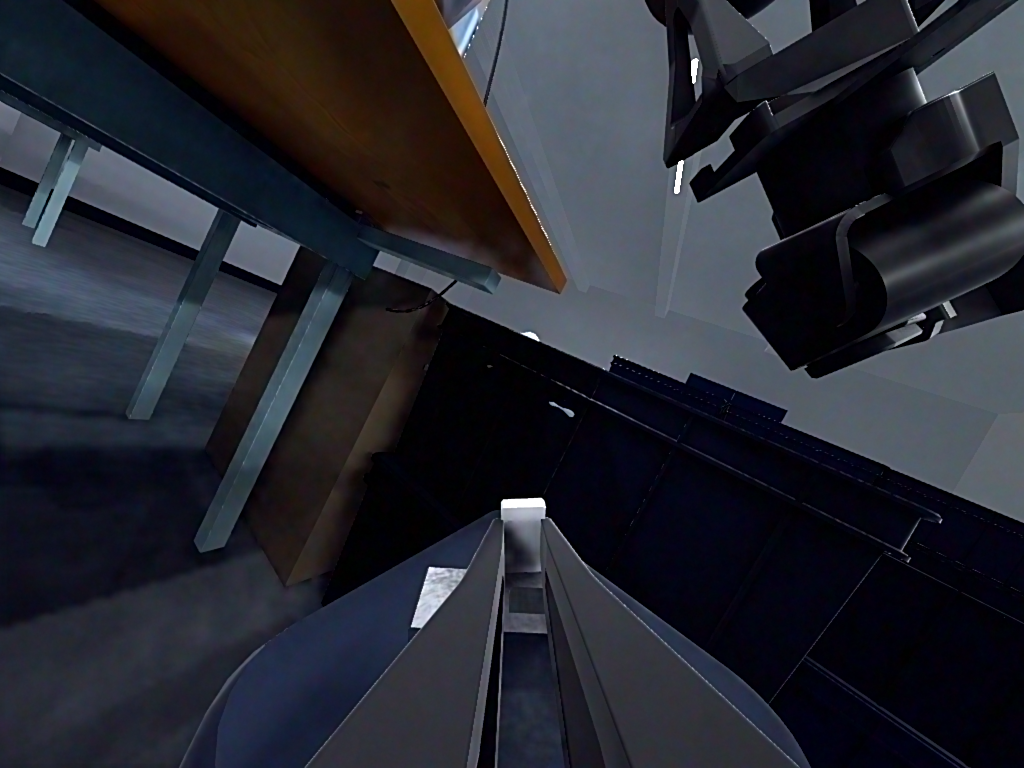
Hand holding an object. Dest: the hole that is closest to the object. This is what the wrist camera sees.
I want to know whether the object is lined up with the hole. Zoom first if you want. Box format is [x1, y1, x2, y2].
[390, 470, 610, 690]
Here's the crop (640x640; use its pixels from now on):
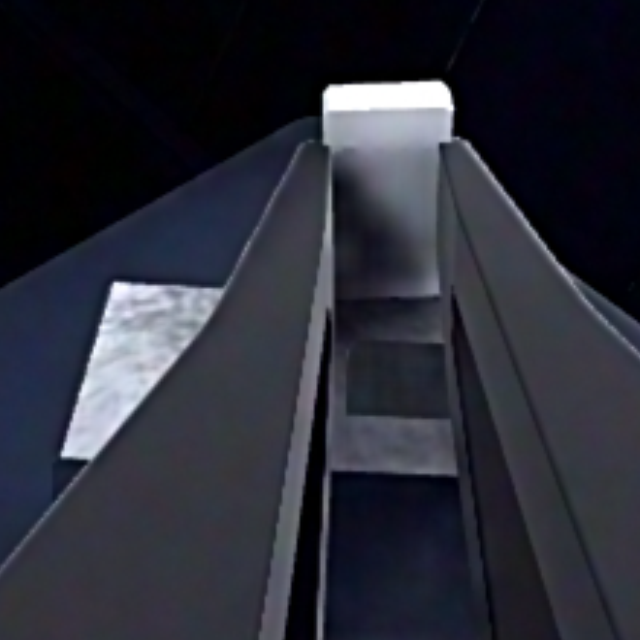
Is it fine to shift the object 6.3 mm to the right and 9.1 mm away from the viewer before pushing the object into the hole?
Not yet. That move goes the wrong way. Tilt the object's rear end 4° to the right and 6° away from the viewer, pivoting on its leading end. Move the object 6.3 mm to the right and 9.1 mm toward the viewer. Then slide it straight in.
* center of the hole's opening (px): (431, 379)
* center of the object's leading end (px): (387, 281)
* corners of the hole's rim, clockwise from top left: (346, 338), (509, 346), (524, 423), (346, 414)
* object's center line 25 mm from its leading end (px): (386, 115)
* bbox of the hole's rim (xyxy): [346, 338, 524, 423]
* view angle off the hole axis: 41°
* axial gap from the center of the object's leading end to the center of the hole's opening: 2.6 mm
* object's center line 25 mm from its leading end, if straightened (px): (406, 102)
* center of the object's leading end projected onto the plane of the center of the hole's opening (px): (385, 298)
